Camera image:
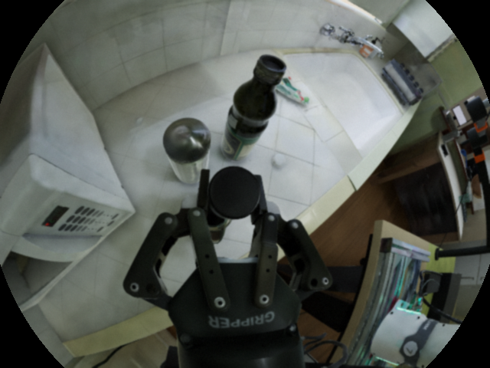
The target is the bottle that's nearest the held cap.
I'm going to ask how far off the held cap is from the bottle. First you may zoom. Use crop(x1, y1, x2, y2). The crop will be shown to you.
crop(180, 160, 280, 260)
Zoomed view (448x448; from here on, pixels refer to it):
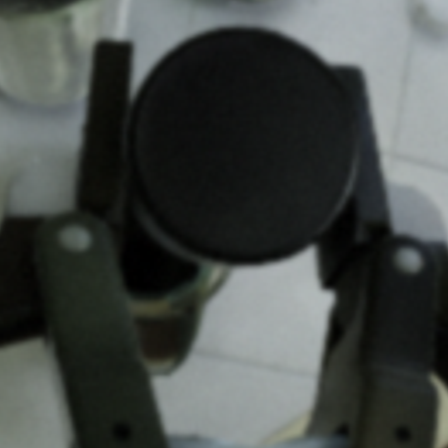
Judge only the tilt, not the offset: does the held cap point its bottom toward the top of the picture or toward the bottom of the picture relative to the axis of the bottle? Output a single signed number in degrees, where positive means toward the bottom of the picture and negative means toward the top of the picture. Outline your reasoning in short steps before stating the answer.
Bottom at (230, 154)
10 mm back along its center line: (241, 147)
If it were straight, that would be at (239, 143)
The difference has a component of 3.7 px toward the bottom of the picture
At about 5.87 px/mm, that's 3.7 / 5.87 = 0.6 mm
Its top leans asin(0.6 / 10) = 3° that way, so its bottom points toward the top of the picture
So: -3
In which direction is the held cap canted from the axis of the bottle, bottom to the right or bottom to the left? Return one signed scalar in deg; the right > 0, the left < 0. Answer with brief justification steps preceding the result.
Bottom at (230, 154)
10 mm back along its center line: (241, 147)
If it were straight, that would be at (239, 143)
The difference has a component of 2.4 px to the right
At about 5.88 px/mm, that's 2.4 / 5.88 = 0.4 mm
Its top leans asin(0.4 / 10) = 2° that way, so its bottom points to the left
So: -2
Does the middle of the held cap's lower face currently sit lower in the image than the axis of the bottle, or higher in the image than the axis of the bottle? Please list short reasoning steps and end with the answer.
Bottom at (230, 154), bottle at (151, 221)
Gap along the axis ≈ 29.5 mm
Pushed straight on, it lands at (210, 179)
Its miss has a component of 43.8 px toward the top of the picture
Scale that way ≈ 4.66 px/mm
Offset = 43.8 / 4.66 = 9.4 mm
So: Higher
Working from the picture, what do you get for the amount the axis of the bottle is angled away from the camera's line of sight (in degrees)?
7°
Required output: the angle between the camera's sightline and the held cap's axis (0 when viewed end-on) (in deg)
13°
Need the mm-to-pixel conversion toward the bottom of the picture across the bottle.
4.7
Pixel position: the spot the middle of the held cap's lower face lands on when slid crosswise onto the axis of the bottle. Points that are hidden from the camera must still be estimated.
(159, 204)
